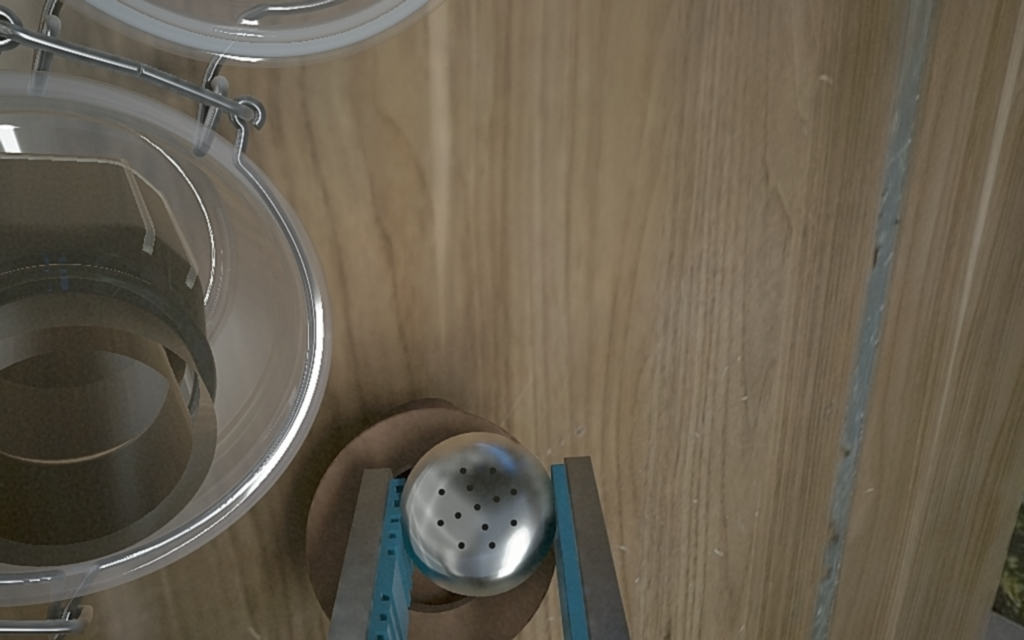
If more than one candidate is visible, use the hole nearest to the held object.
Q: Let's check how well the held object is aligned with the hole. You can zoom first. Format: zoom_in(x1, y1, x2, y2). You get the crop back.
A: zoom_in(280, 180, 740, 640)
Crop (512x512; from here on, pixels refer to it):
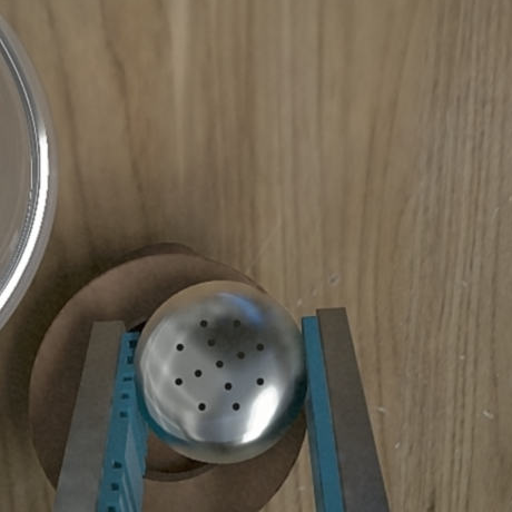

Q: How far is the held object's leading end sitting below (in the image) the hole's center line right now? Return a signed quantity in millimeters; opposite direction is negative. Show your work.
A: Leading end at [223, 376], hole at [170, 394]
Gap along the axis ≈ 7.9 mm
Pushed straight in, it lands at [223, 376]
Its miss has a component of 18.2 px toward the top of the picture
Scale that way ≈ 4.81 px/mm
Offset = 18.2 / 4.81 = 3.8 mm
So: -3.8

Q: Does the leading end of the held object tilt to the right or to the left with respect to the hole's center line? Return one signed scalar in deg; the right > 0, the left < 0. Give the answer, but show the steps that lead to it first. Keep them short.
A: Leading end at [223, 376]
20 mm back along its center line: [219, 364]
If it were straight, that would be at [223, 379]
The difference has a component of 4.2 px to the left
At about 5.46 px/mm, that's 4.2 / 5.46 = 0.8 mm
Its back end leans asin(0.8 / 20) = 2° that way, so its leading end points to the right
So: 2

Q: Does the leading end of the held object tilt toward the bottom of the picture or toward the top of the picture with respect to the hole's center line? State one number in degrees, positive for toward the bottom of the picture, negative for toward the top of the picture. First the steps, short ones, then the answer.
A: Leading end at [223, 376]
20 mm back along its center line: [219, 364]
If it were straight, that would be at [223, 379]
The difference has a component of 14.8 px toward the top of the picture
At about 5.66 px/mm, that's 14.8 / 5.66 = 2.6 mm
Its back end leans asin(2.6 / 20) = 7° that way, so its leading end points toward the bottom of the picture
So: 7

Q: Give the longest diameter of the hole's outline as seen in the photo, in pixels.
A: 172 px

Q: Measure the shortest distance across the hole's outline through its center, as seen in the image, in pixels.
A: 163 px

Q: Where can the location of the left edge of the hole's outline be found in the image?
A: [87, 394]

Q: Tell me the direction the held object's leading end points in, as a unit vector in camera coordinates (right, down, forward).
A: [0.00, 0.38, 0.93]

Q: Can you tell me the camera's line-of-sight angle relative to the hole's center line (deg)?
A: 4 degrees
